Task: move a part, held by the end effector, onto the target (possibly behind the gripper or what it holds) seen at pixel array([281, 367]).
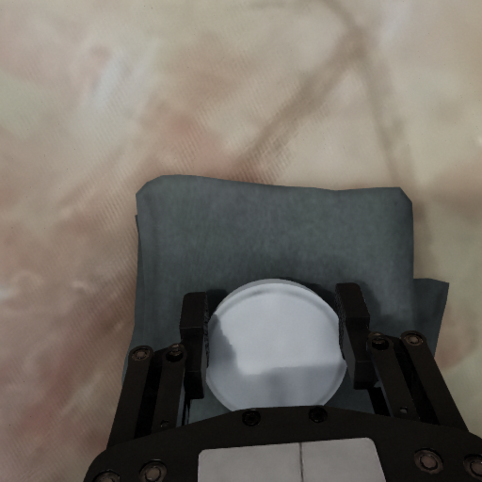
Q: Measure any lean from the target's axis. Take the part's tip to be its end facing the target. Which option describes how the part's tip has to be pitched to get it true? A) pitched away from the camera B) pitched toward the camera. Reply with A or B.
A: B

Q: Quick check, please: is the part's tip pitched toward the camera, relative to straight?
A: No

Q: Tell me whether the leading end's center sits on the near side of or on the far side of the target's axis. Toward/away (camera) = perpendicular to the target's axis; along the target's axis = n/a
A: Near side

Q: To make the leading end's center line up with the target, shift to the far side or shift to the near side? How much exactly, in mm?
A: 15 mm to the far side

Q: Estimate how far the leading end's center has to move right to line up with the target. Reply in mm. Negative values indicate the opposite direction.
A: 2

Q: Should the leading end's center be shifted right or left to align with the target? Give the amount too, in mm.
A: 2 mm right
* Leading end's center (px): (272,344)
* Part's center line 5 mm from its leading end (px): (273,349)
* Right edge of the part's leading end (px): (339,334)
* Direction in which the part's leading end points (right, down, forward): [0.00, -0.18, 0.98]
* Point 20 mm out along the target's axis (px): (285,395)
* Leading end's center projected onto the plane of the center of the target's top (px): (270,333)
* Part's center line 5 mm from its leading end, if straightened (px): (273,350)
